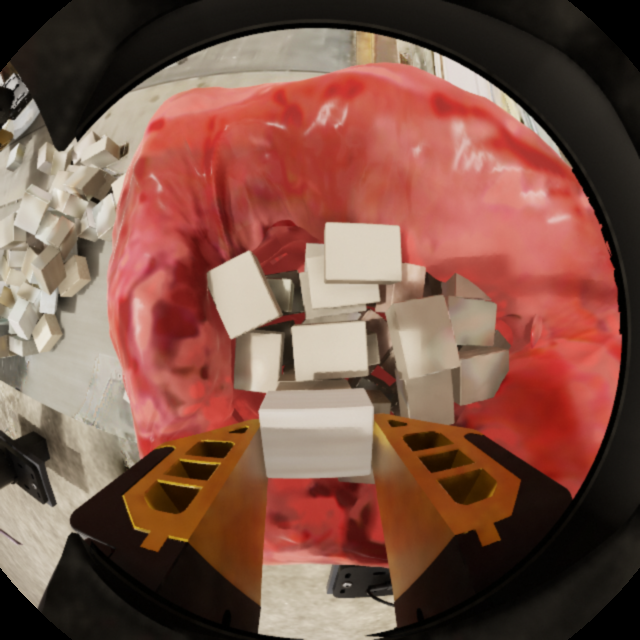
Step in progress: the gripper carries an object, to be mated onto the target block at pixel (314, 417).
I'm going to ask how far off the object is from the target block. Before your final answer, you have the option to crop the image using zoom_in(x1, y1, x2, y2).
zoom_in(220, 360, 370, 510)
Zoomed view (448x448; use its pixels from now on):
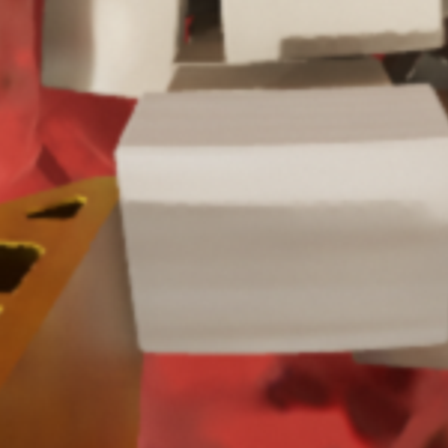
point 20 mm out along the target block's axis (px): (284, 224)
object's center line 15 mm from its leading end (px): (291, 248)
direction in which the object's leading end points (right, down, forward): [-0.02, -0.10, 0.99]
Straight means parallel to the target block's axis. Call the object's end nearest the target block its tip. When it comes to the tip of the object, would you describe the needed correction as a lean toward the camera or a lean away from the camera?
Away
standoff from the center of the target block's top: 24.7 mm
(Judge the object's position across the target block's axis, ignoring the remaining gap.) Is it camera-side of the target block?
Yes.
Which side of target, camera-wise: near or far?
Near.
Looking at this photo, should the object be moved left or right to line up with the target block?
It should be moved left.
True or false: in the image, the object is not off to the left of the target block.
True
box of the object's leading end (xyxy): [140, 82, 432, 276]
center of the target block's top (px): (282, 170)
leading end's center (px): (289, 187)
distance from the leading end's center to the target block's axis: 7.6 mm
